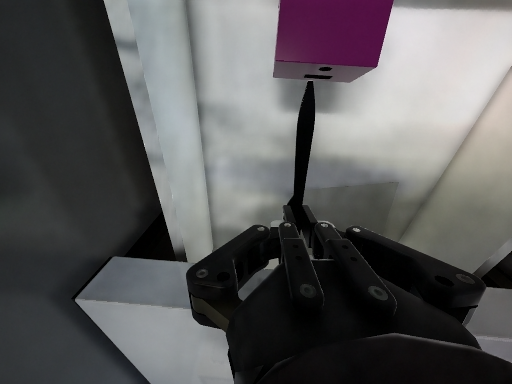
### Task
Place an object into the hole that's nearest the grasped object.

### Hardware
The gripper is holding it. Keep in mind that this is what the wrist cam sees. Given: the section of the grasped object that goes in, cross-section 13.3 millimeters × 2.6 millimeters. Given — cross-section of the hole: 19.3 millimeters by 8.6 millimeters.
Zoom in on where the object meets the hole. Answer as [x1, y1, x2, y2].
[250, 50, 360, 160]
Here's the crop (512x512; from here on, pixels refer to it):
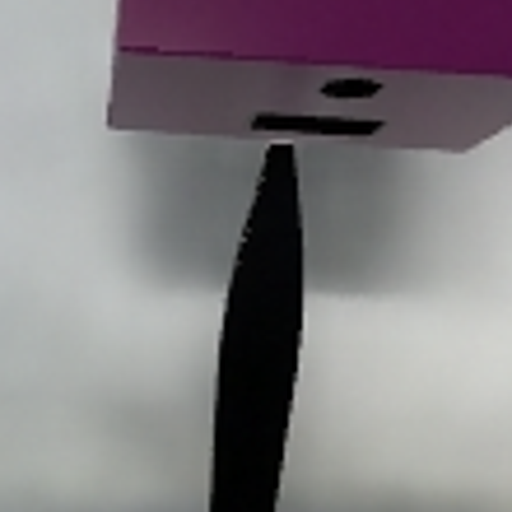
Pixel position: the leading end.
(281, 145)
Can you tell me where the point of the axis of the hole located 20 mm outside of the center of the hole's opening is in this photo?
(292, 267)
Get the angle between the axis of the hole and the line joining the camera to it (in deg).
75°
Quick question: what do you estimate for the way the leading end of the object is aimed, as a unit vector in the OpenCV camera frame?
[0.01, -0.94, -0.34]
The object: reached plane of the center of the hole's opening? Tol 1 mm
no
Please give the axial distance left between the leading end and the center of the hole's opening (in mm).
3.2 mm
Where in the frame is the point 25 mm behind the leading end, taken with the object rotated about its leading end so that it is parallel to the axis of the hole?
(255, 318)
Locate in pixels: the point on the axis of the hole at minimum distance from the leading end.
(311, 148)
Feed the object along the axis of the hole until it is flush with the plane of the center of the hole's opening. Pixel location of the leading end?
(284, 121)
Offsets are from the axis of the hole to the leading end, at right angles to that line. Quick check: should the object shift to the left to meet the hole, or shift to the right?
It should shift to the right.
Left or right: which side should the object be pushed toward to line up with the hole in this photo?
right
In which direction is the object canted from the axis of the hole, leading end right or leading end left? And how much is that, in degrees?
left, 3°
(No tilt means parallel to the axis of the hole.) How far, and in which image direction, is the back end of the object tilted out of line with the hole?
3° to the right
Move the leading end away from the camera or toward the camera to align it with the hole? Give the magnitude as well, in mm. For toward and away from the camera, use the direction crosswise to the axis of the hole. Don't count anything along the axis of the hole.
Hard to tell from this view: somewhere between 6.0 mm toward and 4.0 mm away. I'd look again from closer, or from another side.
